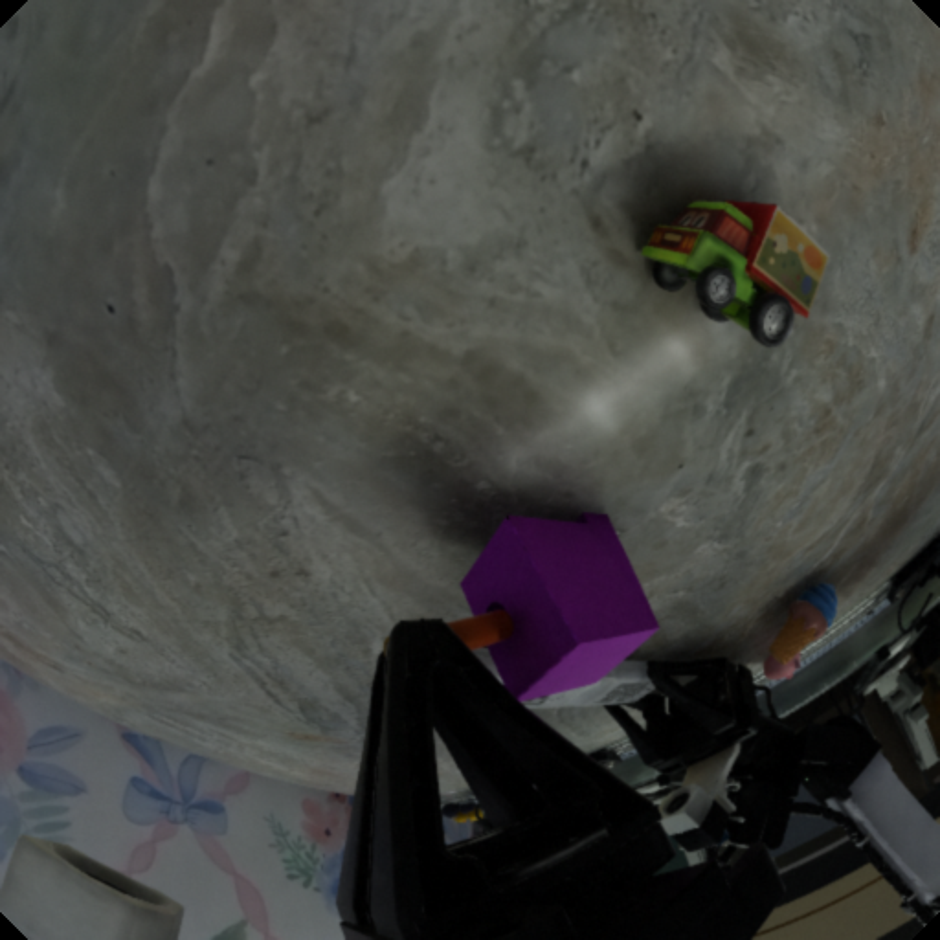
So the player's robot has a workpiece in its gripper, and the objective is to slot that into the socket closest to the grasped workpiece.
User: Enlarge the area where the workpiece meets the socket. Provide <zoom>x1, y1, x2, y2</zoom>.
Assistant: <zoom>400, 560, 590, 750</zoom>
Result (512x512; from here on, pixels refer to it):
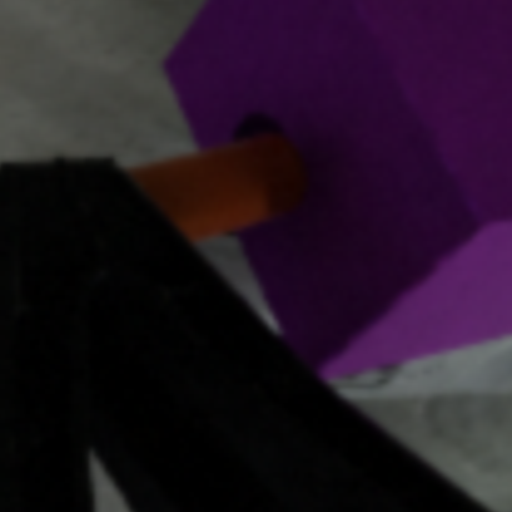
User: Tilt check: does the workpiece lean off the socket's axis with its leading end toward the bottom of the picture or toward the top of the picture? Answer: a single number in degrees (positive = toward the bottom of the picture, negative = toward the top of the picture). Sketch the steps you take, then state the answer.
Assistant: Leading end at (281, 171)
10 mm back along its center line: (220, 189)
If it were straight, that would be at (215, 176)
The difference has a component of 13.5 px toward the bottom of the picture
At about 8.21 px/mm, that's 13.5 / 8.21 = 1.6 mm
Its rear end leans asin(1.6 / 10) = 9° that way, so its leading end points toward the top of the picture
Answer: -9
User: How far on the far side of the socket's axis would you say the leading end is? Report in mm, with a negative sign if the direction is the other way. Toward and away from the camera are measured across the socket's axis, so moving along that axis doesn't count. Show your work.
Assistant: Leading end at (281, 171), socket at (259, 161)
Gap along the axis ≈ 2.0 mm
Pushed straight in, it lands at (294, 170)
Its miss has a component of 34.1 px nearer to the camera
Scale that way ≈ 4.85 px/mm
Offset = 34.1 / 4.85 = 7.0 mm
Answer: -7.0
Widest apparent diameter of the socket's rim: 98 px
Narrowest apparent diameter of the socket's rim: 61 px
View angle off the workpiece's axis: 49 deg
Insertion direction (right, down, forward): [0.83, 0.15, 0.54]
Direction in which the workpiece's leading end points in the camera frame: [0.77, 0.01, 0.64]
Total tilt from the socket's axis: 10 deg
